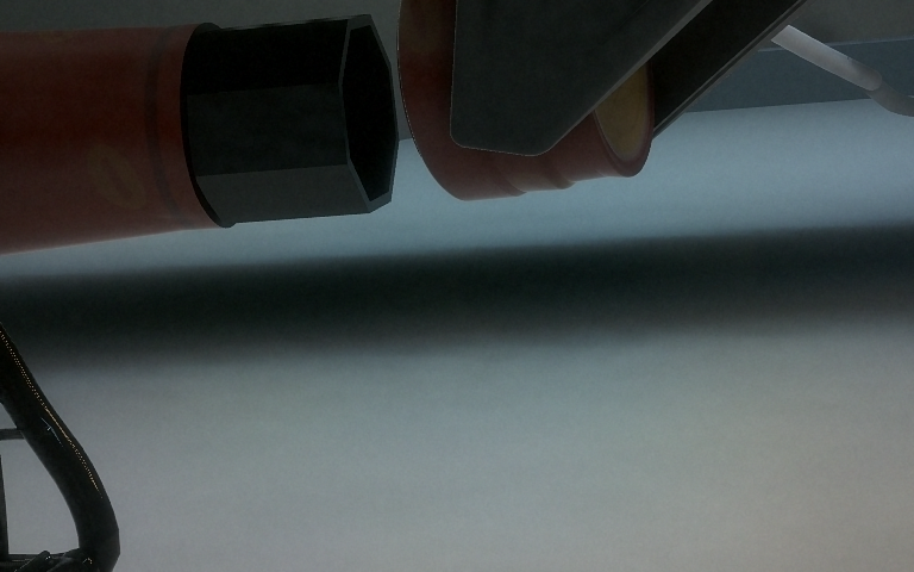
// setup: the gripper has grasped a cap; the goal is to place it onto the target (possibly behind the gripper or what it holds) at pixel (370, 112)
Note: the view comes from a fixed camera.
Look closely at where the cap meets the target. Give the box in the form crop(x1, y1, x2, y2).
crop(190, 0, 540, 350)
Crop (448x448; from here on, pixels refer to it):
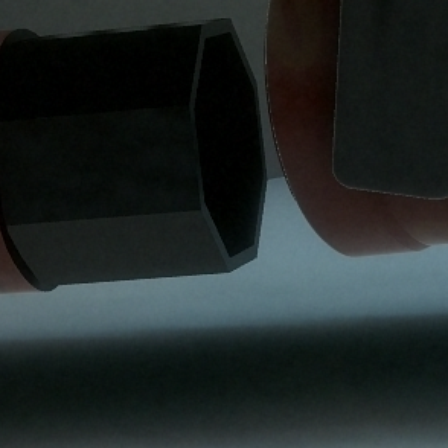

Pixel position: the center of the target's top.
(230, 143)

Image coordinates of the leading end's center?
(317, 104)

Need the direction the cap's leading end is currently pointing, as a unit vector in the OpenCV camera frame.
[-0.93, 0.11, 0.36]

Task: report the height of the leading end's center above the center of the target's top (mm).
9.1

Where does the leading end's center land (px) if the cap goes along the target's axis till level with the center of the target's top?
(232, 112)

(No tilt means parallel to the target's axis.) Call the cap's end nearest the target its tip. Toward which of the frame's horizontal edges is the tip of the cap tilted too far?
Toward the bottom edge

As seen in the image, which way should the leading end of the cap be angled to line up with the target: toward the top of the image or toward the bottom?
top

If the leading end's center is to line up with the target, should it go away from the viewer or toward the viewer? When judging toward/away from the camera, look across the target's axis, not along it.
toward

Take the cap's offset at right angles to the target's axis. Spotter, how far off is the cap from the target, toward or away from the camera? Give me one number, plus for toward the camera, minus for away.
-1.7 mm

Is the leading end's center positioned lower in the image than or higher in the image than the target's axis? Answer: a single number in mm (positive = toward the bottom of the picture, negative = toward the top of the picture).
-3.2

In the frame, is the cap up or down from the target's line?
It's up from the line in the frame.

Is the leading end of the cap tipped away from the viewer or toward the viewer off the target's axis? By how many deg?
7 deg away

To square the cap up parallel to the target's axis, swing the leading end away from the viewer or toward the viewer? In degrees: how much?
7 deg toward

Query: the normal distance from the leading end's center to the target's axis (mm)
3.6
